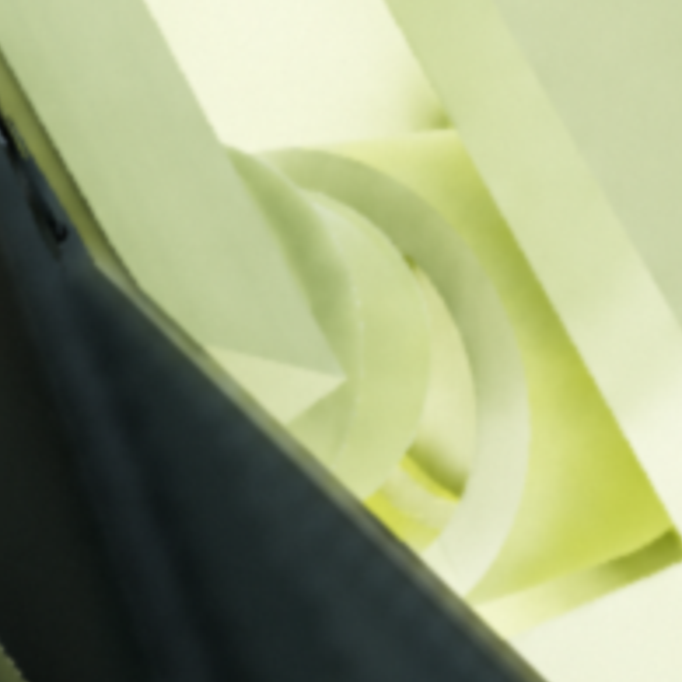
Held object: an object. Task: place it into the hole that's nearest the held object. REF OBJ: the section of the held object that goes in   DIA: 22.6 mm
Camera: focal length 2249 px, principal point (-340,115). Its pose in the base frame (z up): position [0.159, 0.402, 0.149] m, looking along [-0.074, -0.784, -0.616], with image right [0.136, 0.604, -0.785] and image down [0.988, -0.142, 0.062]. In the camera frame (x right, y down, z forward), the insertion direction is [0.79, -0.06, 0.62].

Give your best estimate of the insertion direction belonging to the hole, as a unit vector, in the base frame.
[0.00, 0.00, -1.00]

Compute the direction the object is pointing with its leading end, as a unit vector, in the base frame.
[0.27, -0.06, -0.96]

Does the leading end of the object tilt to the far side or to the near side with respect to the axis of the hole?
far side

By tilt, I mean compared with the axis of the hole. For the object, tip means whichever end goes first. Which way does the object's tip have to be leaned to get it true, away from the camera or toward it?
Toward

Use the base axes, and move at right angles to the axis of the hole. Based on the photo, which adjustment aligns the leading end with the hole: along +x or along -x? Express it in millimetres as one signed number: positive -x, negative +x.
-2.4

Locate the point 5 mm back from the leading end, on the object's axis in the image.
(243,352)

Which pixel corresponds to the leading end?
(291,364)

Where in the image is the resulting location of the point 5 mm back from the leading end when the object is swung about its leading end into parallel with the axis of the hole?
(240,374)

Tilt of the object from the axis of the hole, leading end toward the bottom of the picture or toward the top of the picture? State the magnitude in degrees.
15° down

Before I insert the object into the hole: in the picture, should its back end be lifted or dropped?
Dropped

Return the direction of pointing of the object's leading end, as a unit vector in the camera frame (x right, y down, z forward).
[0.76, 0.21, 0.62]

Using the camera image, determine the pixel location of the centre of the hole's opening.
(303,393)

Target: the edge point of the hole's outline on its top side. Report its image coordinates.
(253,206)

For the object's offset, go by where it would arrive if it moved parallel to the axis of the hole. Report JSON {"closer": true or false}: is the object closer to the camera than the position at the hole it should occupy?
{"closer": true}

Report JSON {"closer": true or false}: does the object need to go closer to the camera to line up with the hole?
{"closer": false}

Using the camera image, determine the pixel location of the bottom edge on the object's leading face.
(310,531)

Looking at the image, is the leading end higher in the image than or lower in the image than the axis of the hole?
higher

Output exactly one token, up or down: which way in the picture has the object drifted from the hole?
up

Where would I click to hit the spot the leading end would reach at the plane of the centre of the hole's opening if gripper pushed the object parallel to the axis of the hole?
(342,353)
